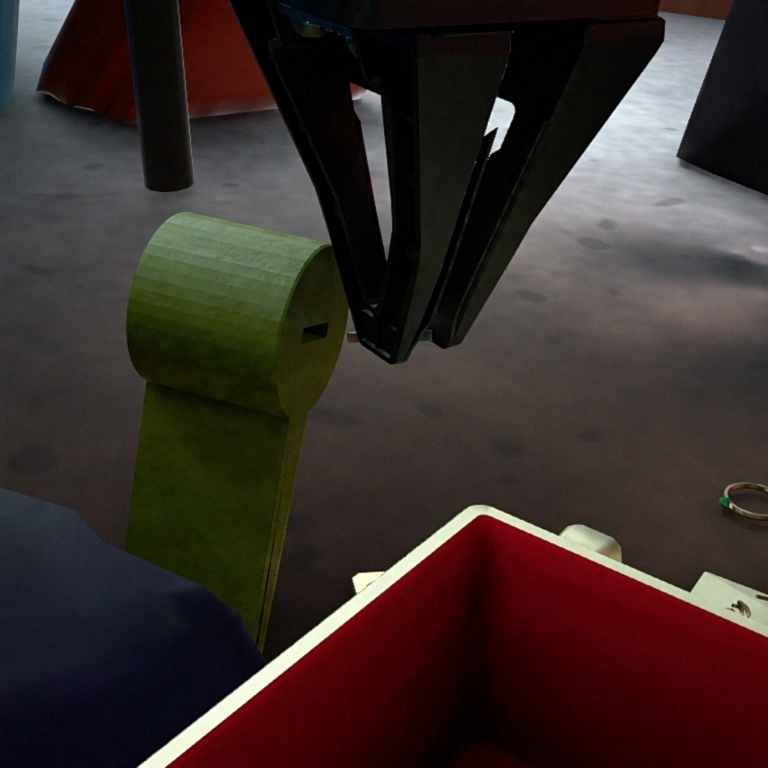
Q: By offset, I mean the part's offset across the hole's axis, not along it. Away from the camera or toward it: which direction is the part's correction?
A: Toward the camera.

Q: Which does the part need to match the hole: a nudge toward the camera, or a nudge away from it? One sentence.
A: It needs a nudge toward the camera.

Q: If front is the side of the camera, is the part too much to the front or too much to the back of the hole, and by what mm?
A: Too much to the back, 1.8 mm.

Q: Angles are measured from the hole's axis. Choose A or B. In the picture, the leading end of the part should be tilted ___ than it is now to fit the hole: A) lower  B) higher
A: B

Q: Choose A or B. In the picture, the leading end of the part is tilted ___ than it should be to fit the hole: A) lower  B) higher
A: A

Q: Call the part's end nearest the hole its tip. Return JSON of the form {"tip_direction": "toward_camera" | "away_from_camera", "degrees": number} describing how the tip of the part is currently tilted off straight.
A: {"tip_direction": "away_from_camera", "degrees": 4}

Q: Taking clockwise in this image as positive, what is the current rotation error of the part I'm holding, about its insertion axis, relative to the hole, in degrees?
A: -6°

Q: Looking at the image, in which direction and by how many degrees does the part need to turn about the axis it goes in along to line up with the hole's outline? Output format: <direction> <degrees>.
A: clockwise 6

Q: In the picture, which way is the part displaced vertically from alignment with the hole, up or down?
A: Up

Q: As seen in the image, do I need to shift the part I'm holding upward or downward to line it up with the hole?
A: downward

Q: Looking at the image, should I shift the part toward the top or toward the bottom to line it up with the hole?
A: Shift it toward the bottom of the image.
